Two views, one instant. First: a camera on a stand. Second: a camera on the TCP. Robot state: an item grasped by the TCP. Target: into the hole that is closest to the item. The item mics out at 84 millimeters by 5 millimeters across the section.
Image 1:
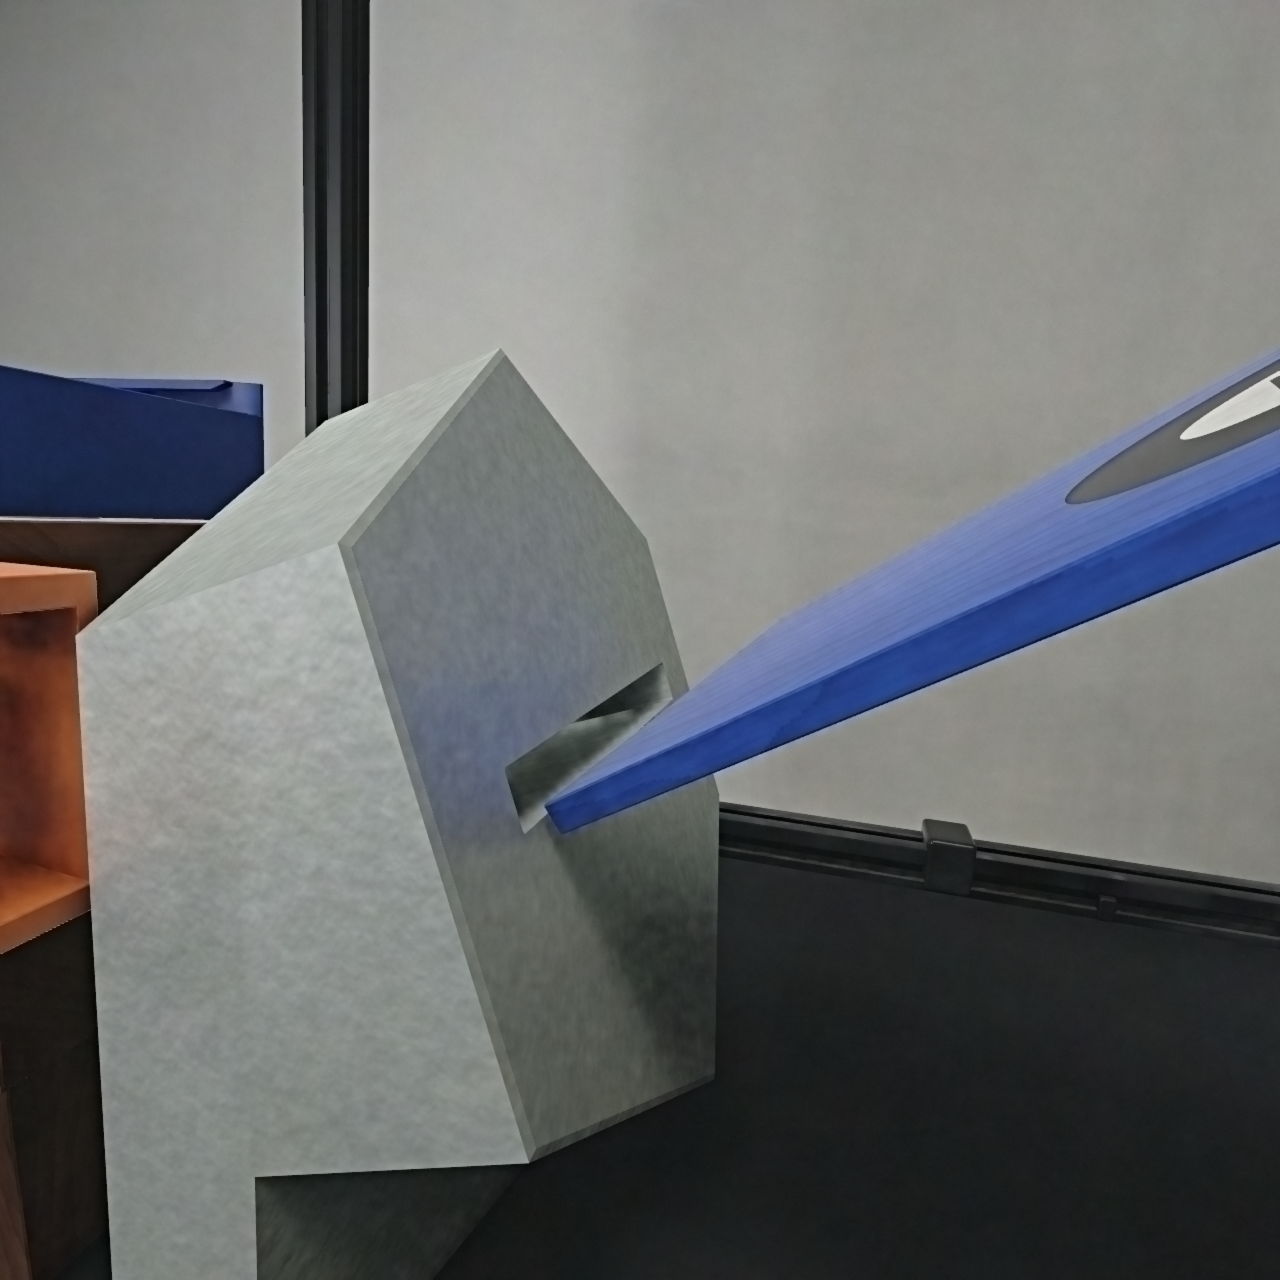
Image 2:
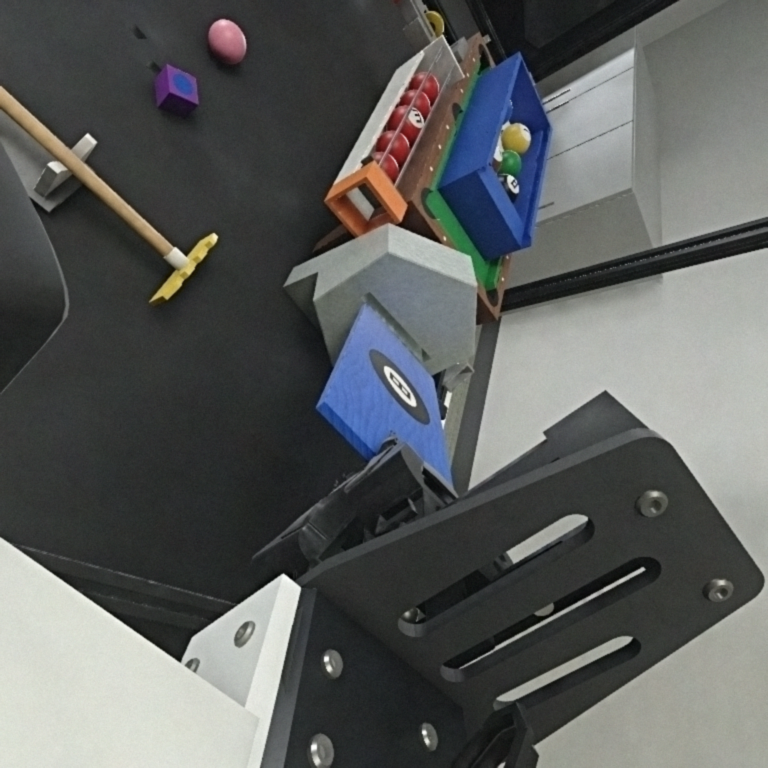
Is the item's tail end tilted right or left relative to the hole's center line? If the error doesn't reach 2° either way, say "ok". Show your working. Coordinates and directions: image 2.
Leading end at (398,343)
50 mm back along its center line: (398,363)
If it were straight, that would be at (399,390)
The difference has a component of 1.1 px left
At about 1.41 px/mm, that's 1.1 / 1.41 = 0.8 mm
Its tail end leans asin(0.8 / 50) = 1° that way, so its leading end points right
Final answer: ok

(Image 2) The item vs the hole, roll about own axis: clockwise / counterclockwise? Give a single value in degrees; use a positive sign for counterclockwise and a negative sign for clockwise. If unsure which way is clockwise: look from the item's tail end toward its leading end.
5

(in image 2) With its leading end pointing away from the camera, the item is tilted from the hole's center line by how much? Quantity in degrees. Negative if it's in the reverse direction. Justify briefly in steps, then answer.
If it were straight, the item would be seen about 43° from end-on
It's seen about 16° from end-on
Its tail end leans 43 - 16 = 27° towards the camera, so its leading end points away from the camera
Final answer: 27

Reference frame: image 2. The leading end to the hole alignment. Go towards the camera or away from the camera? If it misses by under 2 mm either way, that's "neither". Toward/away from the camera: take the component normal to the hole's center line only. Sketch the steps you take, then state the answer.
Image 2: leading end at (398,343), hole at (398,330)
Image 1: leading end at (695,702), hole at (613,723)
Let g be the gap along the axis, d the offset away from image 2's camera, and s the offset to the right in image 2
s ≈ 0.3 mm
In image 2 it looks 10.9 mm out along the axis: 0.65 g + 0.76 d = 10.9
In image 1 it looks 15.6 mm out along the axis: 0.94 g + 0.32 d + 0.15 s = 15.6
Solving: g = 16.5 mm, d = 0.3 mm
Final answer: neither
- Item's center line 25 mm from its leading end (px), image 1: (802,649)
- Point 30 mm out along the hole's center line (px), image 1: (766,687)
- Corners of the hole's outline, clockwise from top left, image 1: (503,768), (662,662), (672,699), (523,834)
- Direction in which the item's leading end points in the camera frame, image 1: [-0.66, 0.40, 0.64]
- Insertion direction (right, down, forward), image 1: [-0.92, 0.25, 0.30]
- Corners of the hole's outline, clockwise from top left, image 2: (360,297), (369,291), (431,358), (422,363)
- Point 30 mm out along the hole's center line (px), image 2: (398,355)
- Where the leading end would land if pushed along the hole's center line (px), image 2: (398,330)
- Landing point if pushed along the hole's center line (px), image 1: (613,722)
